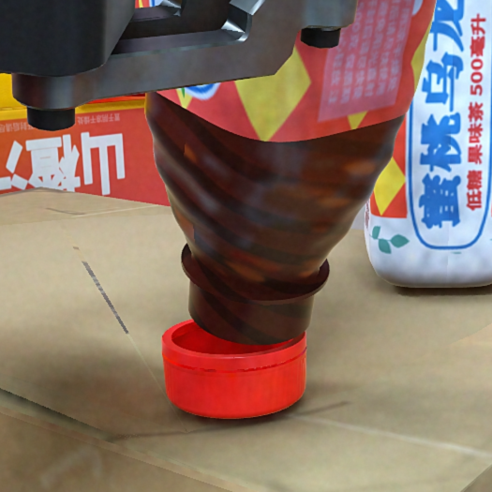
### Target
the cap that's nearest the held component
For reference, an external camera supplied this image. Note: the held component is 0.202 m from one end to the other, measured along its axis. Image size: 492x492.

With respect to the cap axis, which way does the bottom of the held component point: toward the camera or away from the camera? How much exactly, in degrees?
16.9 degrees away

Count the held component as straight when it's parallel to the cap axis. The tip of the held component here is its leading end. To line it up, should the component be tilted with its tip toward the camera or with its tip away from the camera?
Tilt it 16.9° with its tip toward the camera.

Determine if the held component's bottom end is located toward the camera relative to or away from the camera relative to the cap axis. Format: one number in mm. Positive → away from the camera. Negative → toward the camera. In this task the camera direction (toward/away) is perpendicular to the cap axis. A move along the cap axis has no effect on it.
-0.8

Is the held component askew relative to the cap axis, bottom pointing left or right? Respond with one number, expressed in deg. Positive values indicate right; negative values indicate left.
-6.7
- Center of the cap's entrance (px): (233, 334)
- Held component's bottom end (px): (250, 309)
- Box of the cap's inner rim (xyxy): [171, 316, 296, 354]
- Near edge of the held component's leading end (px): (249, 344)
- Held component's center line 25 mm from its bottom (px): (259, 228)
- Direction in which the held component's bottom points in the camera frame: [-0.09, 0.85, 0.52]
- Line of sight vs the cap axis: 72.2 degrees
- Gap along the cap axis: 7.3 mm
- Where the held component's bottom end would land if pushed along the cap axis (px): (250, 334)
